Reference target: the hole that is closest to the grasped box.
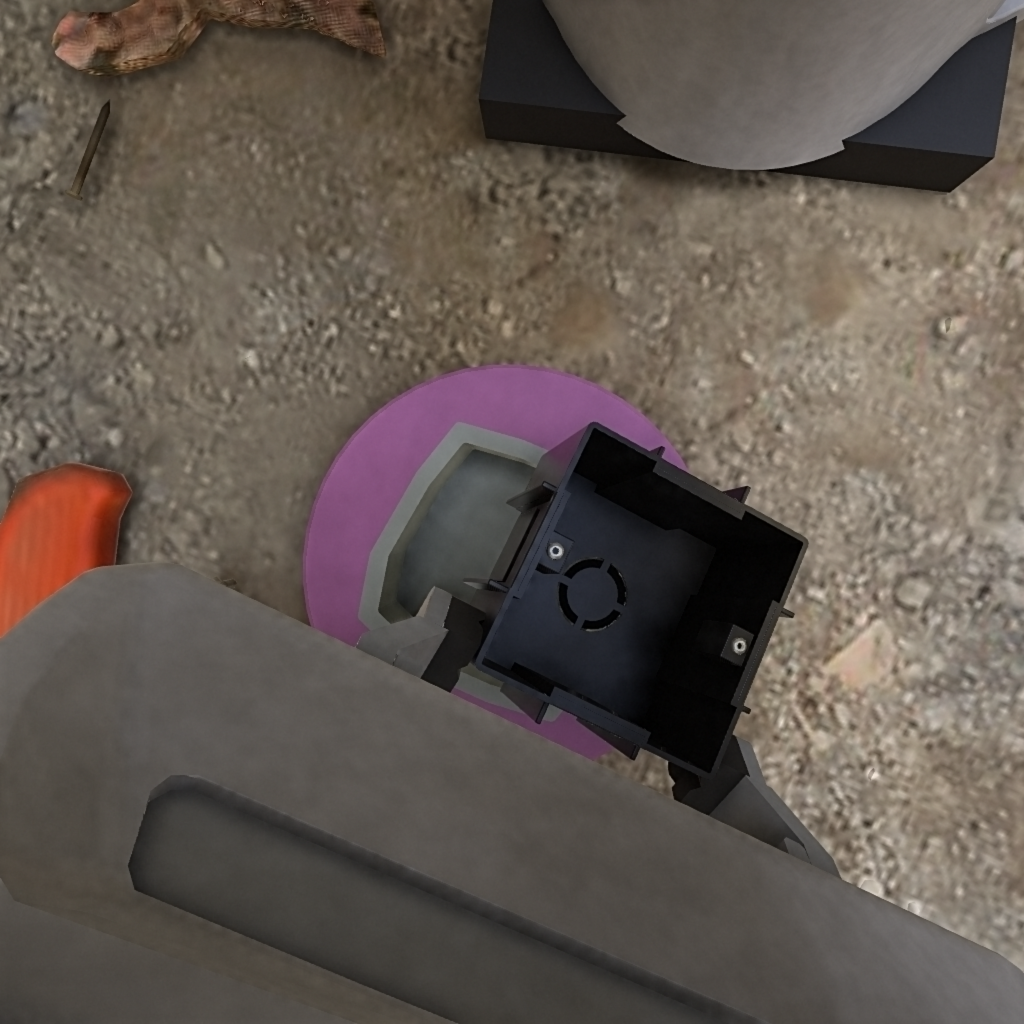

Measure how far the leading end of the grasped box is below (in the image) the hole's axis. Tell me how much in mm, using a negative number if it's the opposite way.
4.4

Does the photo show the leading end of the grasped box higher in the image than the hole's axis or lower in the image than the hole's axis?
Lower

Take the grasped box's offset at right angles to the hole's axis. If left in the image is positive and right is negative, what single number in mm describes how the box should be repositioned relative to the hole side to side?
+27.5 mm

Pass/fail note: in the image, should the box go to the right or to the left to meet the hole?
To the left

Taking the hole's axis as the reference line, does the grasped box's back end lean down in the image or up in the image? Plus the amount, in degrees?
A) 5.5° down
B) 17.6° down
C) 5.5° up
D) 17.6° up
C

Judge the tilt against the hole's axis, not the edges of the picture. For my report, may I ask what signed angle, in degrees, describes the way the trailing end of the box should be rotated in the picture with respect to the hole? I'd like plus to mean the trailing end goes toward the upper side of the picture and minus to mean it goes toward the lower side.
-5.5°

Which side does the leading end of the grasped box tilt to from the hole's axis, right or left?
Left

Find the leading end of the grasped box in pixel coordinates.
(591, 594)

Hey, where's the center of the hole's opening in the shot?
(505, 571)

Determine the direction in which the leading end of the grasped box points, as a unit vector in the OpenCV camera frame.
[-0.20, 0.09, 0.98]

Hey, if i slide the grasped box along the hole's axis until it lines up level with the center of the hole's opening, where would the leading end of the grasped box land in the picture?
(587, 585)
